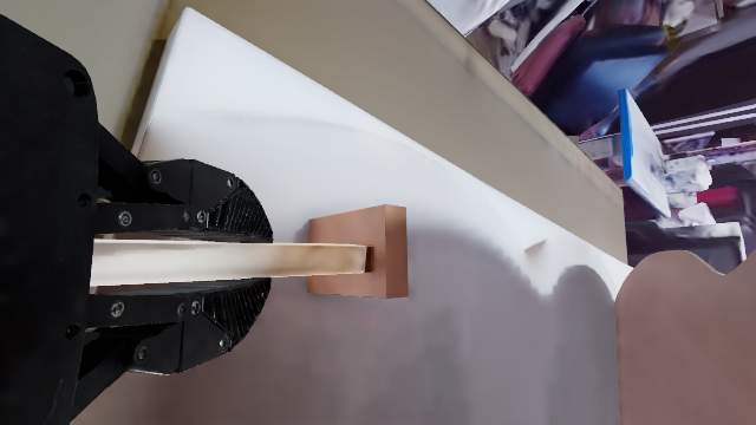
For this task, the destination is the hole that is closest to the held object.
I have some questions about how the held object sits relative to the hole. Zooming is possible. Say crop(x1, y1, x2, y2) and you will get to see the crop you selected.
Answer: crop(240, 170, 400, 330)
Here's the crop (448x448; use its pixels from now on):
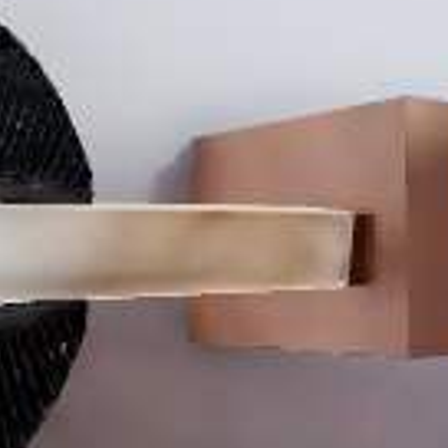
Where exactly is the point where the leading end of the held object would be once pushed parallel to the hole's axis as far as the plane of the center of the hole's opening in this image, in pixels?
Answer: (339, 246)
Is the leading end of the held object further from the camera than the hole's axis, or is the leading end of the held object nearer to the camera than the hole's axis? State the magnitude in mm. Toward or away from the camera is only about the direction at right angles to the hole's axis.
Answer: Further, 2 mm
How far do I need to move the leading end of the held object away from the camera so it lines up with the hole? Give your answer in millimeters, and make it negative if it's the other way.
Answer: -2
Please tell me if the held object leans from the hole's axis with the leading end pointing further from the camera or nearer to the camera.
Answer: Nearer
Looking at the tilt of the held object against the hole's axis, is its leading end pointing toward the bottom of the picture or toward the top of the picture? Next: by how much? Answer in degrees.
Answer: Up, 1 deg
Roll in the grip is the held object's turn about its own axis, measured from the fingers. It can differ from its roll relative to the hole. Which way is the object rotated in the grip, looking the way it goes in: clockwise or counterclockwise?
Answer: clockwise
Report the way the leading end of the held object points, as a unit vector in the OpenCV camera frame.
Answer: [0.76, 0.08, 0.65]
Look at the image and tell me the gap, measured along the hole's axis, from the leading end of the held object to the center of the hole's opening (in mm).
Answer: 3 mm
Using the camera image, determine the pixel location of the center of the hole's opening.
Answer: (345, 247)
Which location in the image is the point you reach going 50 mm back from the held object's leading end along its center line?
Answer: (139, 245)
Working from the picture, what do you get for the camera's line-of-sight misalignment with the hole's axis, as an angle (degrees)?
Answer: 49 deg
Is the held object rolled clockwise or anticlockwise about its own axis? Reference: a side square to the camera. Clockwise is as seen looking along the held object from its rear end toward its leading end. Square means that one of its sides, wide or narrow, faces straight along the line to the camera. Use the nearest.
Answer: Clockwise
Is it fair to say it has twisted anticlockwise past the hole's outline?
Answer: No
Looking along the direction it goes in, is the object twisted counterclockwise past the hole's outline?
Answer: No.
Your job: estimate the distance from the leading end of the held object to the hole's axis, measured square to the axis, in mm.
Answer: 2 mm
